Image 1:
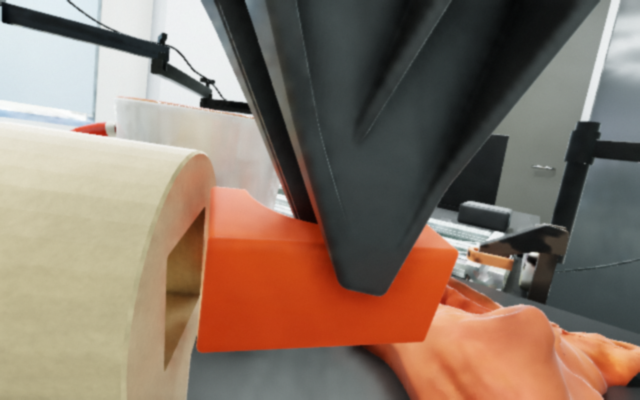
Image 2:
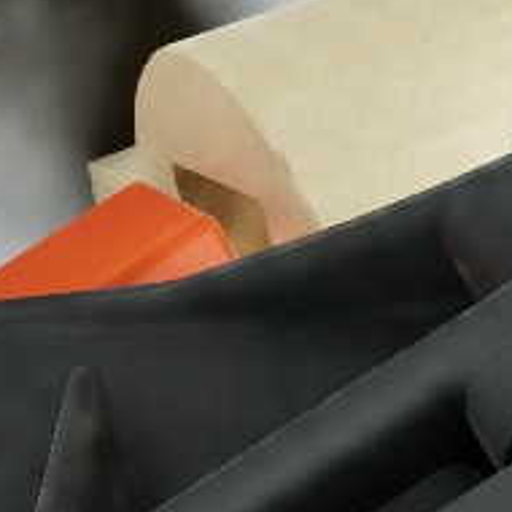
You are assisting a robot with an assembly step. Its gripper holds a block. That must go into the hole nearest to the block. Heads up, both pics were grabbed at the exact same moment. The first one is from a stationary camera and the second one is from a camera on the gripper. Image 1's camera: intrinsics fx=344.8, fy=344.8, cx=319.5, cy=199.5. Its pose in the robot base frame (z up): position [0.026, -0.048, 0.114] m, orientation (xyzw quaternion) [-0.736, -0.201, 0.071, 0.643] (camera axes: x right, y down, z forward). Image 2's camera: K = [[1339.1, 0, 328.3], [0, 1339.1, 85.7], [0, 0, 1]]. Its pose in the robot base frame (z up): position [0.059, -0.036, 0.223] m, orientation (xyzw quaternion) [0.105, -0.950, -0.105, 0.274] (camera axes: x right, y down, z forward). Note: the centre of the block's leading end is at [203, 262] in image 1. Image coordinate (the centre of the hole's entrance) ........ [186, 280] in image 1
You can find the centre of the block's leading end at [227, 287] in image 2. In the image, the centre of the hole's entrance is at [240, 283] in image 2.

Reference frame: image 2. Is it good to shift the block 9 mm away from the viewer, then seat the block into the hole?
No. Swing the block's back end 11.0 degrees toward the top of the picture and 6.5 degrees toward the viewer, pivoting on its leading end. Roll it 2.2 degrees clockwise, as seen from its back end. Then make that move, and push it straight in.
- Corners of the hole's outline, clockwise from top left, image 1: [205, 205], [199, 295], [163, 374], [166, 257]
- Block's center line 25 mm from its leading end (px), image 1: [302, 265]
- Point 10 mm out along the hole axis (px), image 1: [226, 285]
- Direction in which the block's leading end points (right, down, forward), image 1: [-0.94, -0.09, -0.32]
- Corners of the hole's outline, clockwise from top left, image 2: [169, 161], [260, 200], [319, 419], [223, 351]
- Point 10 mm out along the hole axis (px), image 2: [174, 311]
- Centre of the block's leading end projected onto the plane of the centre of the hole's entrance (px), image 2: [259, 273]
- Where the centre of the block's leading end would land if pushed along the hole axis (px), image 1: [183, 259]
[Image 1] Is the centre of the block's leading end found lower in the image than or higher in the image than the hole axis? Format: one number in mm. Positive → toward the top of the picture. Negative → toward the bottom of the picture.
5
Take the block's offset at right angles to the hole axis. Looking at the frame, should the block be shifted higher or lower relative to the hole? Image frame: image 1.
Lower
